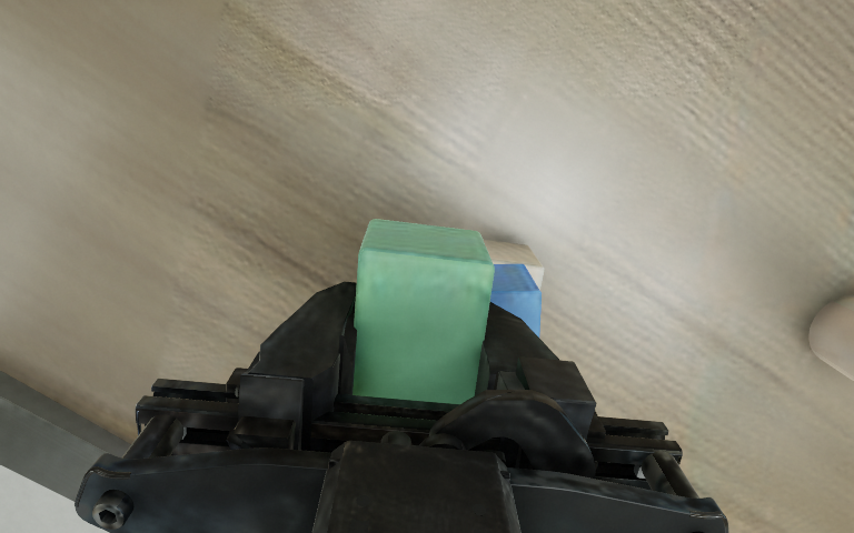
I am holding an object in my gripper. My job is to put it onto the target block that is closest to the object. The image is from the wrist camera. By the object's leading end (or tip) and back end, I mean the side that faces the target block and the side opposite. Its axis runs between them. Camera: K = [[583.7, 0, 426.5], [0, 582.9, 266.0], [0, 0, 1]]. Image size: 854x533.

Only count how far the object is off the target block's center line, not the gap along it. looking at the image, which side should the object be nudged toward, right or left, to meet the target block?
right
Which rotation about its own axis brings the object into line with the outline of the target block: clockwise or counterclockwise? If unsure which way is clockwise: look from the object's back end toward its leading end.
counterclockwise
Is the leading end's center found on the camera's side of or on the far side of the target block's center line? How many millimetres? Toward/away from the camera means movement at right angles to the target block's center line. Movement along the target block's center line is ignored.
23.9 mm to the camera's side
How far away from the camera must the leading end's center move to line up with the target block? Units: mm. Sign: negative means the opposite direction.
+23.9
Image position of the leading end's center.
x=414, y=325
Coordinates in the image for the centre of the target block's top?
x=491, y=385
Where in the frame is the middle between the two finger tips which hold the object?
x=415, y=334
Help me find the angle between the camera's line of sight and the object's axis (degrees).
23
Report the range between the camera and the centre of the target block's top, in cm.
17.5 cm
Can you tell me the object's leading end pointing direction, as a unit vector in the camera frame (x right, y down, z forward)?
[-0.02, -0.30, 0.95]
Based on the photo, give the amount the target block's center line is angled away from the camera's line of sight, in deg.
29
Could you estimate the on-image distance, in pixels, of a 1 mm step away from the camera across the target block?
3.1
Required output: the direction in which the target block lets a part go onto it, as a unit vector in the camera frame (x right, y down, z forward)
[-0.01, -0.28, 0.96]
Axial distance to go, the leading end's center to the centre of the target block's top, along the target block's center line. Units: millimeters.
5.6 mm
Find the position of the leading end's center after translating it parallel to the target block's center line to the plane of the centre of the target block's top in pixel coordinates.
x=415, y=318
